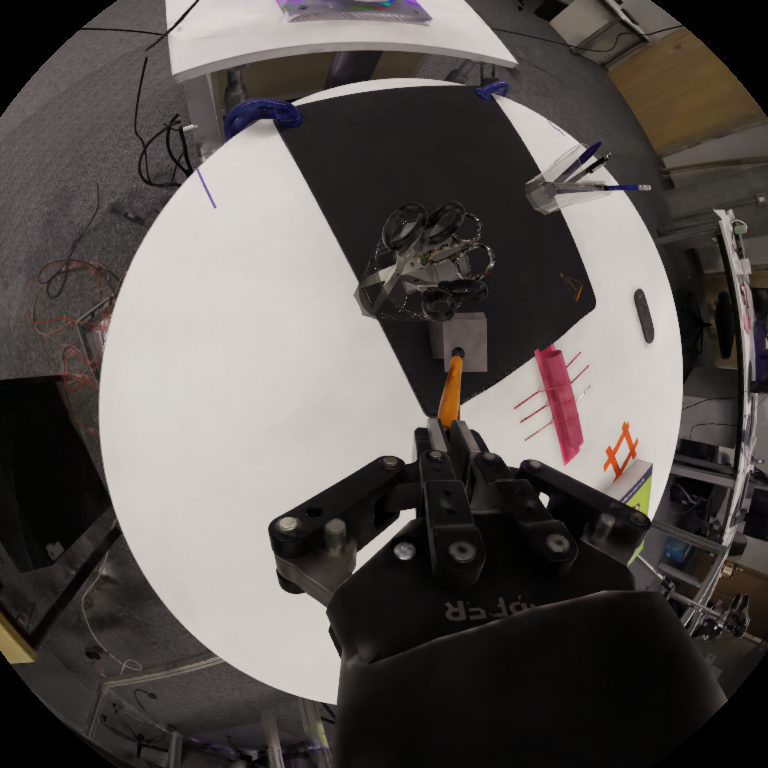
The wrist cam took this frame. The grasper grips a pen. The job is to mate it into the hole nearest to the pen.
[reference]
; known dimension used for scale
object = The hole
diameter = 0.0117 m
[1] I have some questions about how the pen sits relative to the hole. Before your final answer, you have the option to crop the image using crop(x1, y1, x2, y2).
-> crop(400, 310, 500, 410)
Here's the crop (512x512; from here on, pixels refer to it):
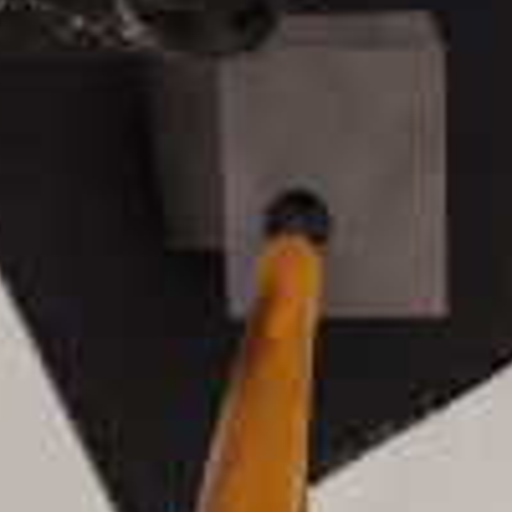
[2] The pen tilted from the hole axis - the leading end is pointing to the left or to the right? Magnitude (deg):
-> 1 degree right
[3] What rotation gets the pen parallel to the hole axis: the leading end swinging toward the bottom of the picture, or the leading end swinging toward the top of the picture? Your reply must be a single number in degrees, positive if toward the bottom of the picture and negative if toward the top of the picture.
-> 7
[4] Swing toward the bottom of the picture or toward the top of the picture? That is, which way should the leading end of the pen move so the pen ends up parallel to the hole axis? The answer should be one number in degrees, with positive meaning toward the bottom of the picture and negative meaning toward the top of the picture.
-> 7
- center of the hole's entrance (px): (297, 224)
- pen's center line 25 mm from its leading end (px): (288, 281)
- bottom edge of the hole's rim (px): (295, 257)
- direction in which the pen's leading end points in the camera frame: [0.26, -0.44, 0.86]
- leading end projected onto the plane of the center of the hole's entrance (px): (296, 221)
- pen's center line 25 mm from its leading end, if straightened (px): (291, 263)
